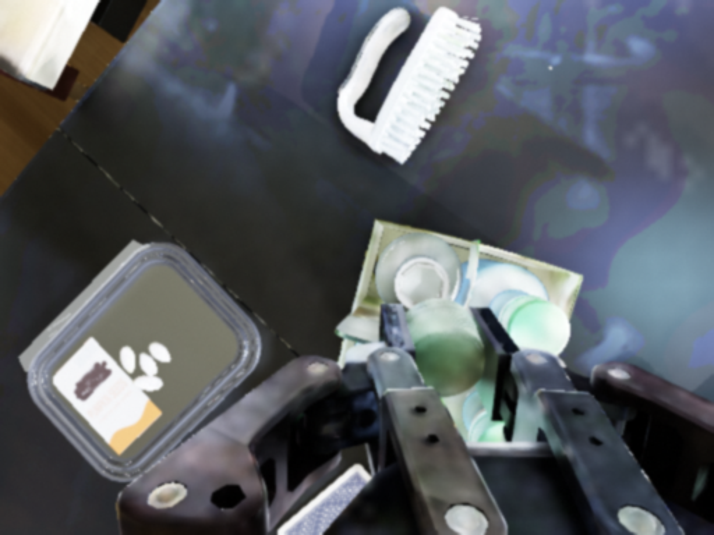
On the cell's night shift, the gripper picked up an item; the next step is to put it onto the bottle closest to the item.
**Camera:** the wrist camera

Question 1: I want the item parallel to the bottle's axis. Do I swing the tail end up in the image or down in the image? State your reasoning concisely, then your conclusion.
Leading end at (435, 330)
20 mm back along its center line: (446, 366)
If it were straight, that would be at (439, 342)
The difference has a component of 24.5 px down in the image
At about 3.3 px/mm, that's 24.5 / 3.3 = 7.4 mm
Its tail end leans asin(7.4 / 20) = 22° that way, so its leading end points up in the image
So: Up
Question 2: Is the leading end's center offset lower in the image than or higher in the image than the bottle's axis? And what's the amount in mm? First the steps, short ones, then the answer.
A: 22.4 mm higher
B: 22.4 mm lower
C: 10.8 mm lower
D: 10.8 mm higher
Leading end at (435, 330), bottle at (423, 287)
Gap along the axis ≈ 40.9 mm
Pushed straight on, it lands at (429, 313)
Its miss has a component of 25.5 px down in the image
Scale that way ≈ 2.37 px/mm
Offset = 25.5 / 2.37 = 10.8 mm
So: C
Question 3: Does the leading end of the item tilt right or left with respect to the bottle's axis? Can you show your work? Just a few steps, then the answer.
Leading end at (435, 330)
20 mm back along its center line: (446, 366)
If it were straight, that would be at (439, 342)
The difference has a component of 6.9 px right
At about 3.38 px/mm, that's 6.9 / 3.38 = 2.0 mm
Its tail end leans asin(2.0 / 20) = 6° that way, so its leading end points left
So: Left
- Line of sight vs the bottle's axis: 6°
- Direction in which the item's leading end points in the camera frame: [-0.01, -0.42, 0.91]
